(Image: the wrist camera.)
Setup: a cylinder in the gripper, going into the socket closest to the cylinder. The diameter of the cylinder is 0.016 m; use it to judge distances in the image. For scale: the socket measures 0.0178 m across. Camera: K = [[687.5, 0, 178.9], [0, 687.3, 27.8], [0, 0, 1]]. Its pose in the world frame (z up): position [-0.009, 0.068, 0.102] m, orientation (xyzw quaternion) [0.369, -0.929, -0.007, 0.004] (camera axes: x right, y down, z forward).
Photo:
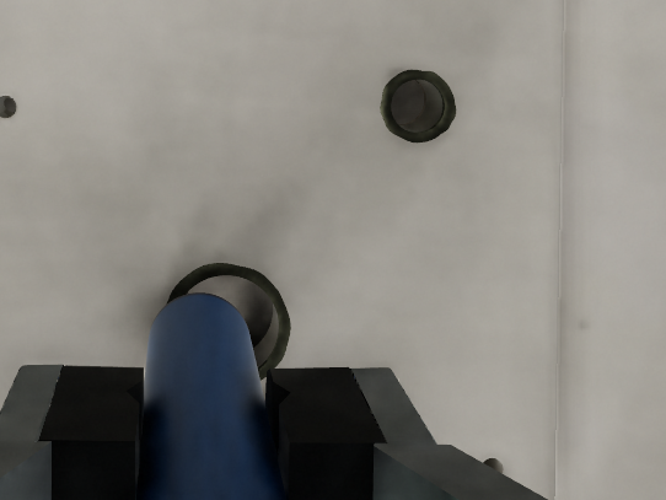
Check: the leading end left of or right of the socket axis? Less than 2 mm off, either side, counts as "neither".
Left
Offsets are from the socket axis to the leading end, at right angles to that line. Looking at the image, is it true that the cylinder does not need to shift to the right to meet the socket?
No
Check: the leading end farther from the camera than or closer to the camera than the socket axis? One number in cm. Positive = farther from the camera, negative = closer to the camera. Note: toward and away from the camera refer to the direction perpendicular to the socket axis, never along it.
-0.19
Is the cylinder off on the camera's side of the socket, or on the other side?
the camera's side
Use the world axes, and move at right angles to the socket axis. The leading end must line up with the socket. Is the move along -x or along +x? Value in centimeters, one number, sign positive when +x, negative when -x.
-0.44
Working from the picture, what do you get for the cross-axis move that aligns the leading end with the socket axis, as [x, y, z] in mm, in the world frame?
[-4.4, -2.3, 0.0]
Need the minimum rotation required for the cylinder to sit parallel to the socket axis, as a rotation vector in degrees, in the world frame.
[0, 0, 0]
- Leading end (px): (199, 342)
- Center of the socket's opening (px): (226, 328)
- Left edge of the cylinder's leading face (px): (148, 347)
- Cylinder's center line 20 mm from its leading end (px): (204, 414)
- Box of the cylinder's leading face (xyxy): [148, 291, 250, 392]
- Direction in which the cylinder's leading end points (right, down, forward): [0.00, -0.01, 1.00]
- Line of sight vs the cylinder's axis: 25°
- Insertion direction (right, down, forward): [0.00, -0.01, 1.00]
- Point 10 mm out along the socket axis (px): (230, 357)
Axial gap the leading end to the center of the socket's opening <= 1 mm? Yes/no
No
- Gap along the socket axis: 0.79 cm
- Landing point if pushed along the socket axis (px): (197, 320)
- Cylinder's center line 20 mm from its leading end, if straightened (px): (204, 415)
